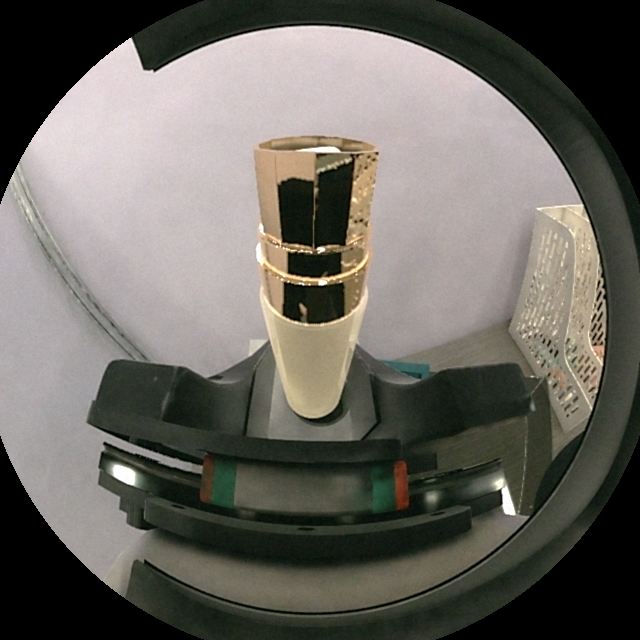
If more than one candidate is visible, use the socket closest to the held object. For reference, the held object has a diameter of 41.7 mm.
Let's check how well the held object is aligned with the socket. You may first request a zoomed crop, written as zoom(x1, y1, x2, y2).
zoom(140, 230, 390, 480)
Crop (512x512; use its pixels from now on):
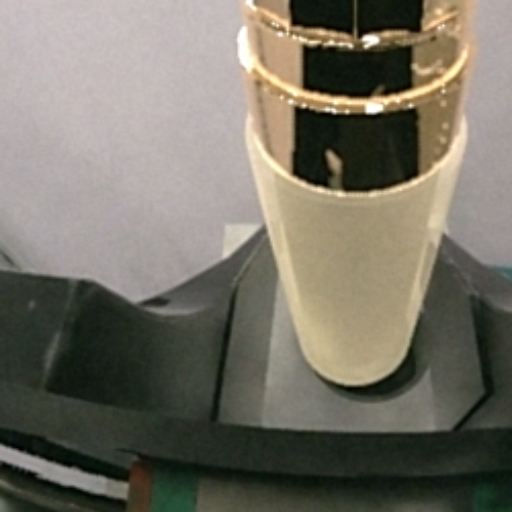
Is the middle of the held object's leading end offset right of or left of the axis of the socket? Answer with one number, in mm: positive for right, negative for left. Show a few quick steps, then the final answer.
Leading end at (354, 333), socket at (370, 341)
Gap along the axis ≈ 0.3 mm
Pushed straight in, it lands at (354, 333)
Its miss has a component of 15.9 px left
Scale that way ≈ 2.64 px/mm
Offset = 15.9 / 2.64 = 6.0 mm
=> -6.0
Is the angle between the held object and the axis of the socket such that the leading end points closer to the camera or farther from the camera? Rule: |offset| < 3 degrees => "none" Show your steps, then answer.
Leading end at (354, 333)
50 mm back along its center line: (354, 273)
If it were straight, that would be at (354, 275)
The difference has a component of 2.0 px farther from the camera
At about 3.08 px/mm, that's 2.0 / 3.08 = 0.6 mm
Its tail end leans asin(0.6 / 50) = 1° that way, so its leading end points closer to the camera
=> none
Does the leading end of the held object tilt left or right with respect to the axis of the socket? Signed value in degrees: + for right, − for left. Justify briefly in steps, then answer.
Leading end at (354, 333)
50 mm back along its center line: (354, 273)
If it were straight, that would be at (354, 275)
The difference has a component of 0.6 px right
At about 3.47 px/mm, that's 0.6 / 3.47 = 0.2 mm
Its tail end leans asin(0.2 / 50) = 0° that way
=> 0
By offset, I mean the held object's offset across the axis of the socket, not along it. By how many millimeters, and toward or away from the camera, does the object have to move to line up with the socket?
3.0 mm toward the camera.
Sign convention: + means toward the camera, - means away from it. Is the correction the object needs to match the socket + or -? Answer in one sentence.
The correction is +.
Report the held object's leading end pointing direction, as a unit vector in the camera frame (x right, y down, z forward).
[-0.03, 0.62, 0.78]
